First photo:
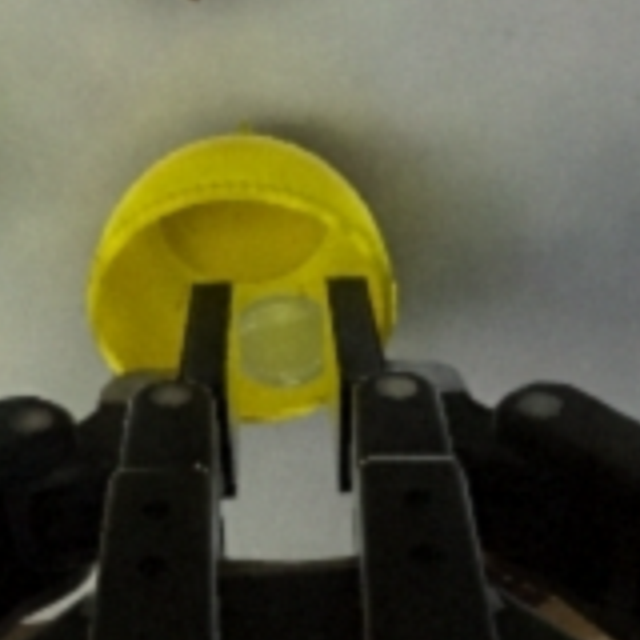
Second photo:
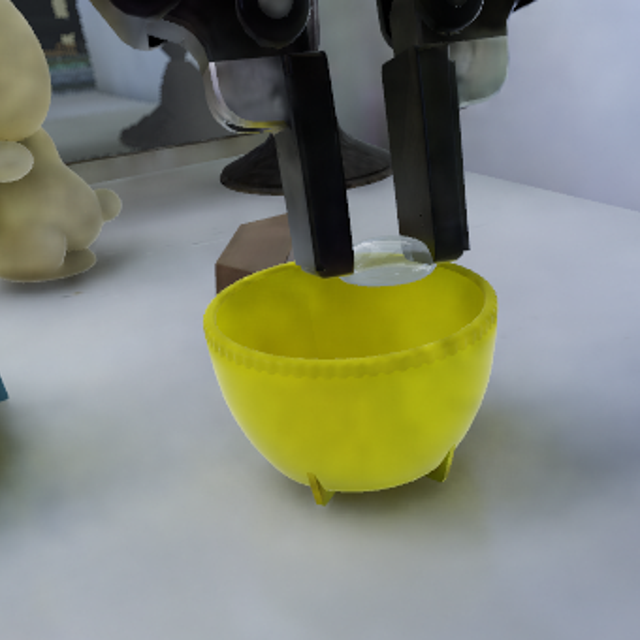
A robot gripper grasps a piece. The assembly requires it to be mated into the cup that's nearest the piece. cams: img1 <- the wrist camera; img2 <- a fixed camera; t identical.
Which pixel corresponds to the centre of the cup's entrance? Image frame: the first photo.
(241, 319)
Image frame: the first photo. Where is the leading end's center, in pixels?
(283, 333)
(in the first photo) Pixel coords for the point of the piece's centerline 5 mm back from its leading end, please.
(284, 349)
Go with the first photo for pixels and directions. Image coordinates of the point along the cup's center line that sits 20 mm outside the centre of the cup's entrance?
(239, 395)
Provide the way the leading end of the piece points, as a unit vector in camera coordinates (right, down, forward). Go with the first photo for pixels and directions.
[-0.07, -0.44, 0.89]
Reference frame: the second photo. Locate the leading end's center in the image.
(387, 276)
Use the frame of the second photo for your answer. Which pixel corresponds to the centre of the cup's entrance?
(349, 298)
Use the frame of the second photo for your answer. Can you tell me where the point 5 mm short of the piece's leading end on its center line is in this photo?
(385, 250)
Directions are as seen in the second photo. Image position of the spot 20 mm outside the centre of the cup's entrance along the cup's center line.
(341, 195)
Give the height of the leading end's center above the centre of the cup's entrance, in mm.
3.6
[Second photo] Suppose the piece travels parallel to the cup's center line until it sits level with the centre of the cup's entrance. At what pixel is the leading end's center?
(388, 293)
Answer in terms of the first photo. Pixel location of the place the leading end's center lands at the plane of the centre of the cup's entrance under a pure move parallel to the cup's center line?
(283, 320)
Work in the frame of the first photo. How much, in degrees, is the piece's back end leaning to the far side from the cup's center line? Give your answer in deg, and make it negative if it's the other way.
-6
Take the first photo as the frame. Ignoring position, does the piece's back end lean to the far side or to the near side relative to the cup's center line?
Near side
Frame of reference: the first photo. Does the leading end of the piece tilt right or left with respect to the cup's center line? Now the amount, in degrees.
0 degrees
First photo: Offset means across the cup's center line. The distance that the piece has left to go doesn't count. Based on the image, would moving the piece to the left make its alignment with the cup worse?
No
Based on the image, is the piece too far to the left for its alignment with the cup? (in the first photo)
No
